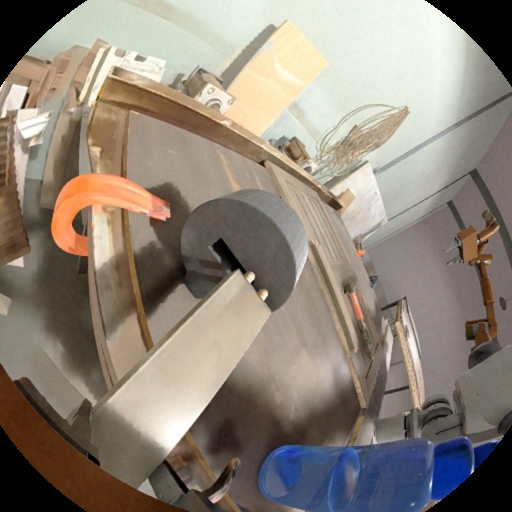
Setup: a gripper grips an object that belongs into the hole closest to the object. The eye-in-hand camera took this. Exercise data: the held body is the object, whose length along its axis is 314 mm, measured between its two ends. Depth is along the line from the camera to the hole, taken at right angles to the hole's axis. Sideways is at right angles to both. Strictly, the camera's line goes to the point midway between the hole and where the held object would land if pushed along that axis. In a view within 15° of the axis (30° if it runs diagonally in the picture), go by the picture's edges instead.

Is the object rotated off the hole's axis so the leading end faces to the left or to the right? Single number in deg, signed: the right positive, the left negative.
1
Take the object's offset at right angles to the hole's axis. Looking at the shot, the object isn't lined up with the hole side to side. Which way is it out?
Right
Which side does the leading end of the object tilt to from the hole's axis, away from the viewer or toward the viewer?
toward
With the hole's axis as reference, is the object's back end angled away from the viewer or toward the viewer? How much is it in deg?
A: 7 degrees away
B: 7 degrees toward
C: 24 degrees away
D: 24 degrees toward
A
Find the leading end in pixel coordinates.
[257, 283]
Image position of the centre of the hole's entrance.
[230, 264]
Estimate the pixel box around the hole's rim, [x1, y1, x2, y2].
[207, 237, 254, 290]
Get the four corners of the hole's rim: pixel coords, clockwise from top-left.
[207, 247], [221, 237], [254, 282], [240, 290]
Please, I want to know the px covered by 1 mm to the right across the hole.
1.1
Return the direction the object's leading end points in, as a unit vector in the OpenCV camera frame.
[0.47, -0.48, 0.74]
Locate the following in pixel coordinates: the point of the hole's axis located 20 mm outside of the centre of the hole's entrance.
[219, 275]
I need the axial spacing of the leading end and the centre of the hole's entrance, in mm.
2.4
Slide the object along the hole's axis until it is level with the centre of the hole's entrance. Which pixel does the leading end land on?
[258, 282]
